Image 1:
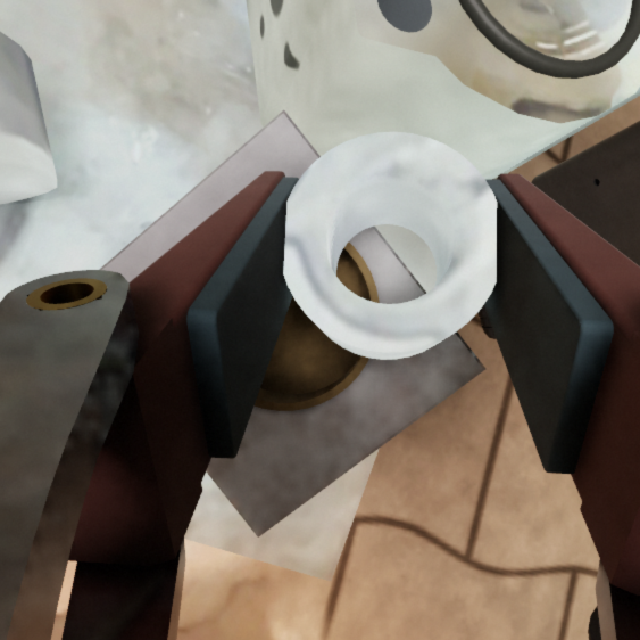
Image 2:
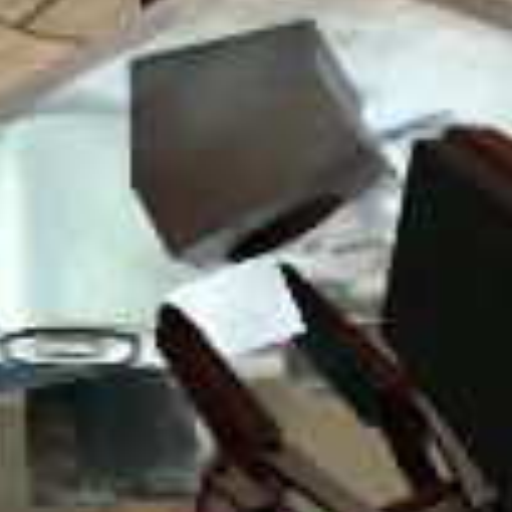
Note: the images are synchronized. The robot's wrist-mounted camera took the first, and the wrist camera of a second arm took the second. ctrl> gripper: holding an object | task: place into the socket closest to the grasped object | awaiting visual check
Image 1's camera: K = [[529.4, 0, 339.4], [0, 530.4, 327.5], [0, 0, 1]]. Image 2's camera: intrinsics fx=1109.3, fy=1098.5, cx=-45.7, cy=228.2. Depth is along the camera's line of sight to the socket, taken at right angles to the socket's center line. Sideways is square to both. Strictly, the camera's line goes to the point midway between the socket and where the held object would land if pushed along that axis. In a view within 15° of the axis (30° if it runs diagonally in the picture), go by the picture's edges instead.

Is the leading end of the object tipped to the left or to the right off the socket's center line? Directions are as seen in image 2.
right
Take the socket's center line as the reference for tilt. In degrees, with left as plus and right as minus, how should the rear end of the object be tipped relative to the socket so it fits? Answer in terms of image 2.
-6°
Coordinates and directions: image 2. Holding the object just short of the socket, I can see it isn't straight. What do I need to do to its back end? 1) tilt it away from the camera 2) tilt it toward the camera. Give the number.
2
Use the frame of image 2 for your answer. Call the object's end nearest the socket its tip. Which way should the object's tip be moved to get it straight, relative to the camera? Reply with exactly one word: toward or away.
away
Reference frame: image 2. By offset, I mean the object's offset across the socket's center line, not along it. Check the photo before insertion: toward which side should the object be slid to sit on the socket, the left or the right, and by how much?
The right, 26 mm
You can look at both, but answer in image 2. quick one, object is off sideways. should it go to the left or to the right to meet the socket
to the right
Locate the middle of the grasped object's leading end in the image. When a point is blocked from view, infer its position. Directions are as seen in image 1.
x=386, y=273
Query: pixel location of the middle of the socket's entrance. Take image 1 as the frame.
x=281, y=314
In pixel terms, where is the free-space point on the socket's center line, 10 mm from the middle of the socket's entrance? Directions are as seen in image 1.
x=272, y=317
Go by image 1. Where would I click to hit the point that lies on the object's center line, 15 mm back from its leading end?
x=388, y=256
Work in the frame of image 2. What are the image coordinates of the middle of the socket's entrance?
x=283, y=230
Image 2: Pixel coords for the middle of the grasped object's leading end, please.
x=219, y=275
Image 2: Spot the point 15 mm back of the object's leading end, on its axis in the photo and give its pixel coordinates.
x=237, y=315
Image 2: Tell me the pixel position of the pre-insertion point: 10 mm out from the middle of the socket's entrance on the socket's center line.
x=298, y=255
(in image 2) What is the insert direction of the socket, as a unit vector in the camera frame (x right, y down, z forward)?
[-0.39, -0.85, 0.36]
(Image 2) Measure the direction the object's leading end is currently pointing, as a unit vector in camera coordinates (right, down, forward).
[-0.34, -0.92, 0.19]
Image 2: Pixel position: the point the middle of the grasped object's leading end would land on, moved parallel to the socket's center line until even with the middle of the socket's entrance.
x=214, y=264
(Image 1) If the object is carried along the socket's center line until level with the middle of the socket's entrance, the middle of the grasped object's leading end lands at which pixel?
x=386, y=273
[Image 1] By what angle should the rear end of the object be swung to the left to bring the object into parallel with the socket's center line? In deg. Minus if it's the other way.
1
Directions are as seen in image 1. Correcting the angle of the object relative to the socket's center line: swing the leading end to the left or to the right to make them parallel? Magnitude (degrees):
1° right
